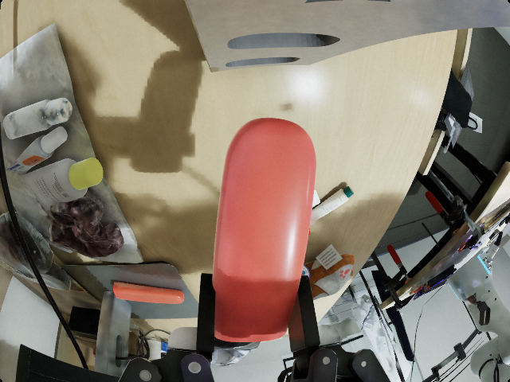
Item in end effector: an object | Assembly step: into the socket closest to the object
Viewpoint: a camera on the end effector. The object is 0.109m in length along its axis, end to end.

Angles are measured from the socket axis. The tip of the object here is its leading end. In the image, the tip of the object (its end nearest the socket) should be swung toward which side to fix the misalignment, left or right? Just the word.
left

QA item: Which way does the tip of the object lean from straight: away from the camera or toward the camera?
The tip leans 9° away from the camera.

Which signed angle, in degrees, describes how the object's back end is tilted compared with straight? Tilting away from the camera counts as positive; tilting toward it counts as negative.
-9°

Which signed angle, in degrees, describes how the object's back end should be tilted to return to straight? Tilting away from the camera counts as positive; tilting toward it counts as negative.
+9°

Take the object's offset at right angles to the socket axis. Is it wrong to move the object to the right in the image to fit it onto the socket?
No
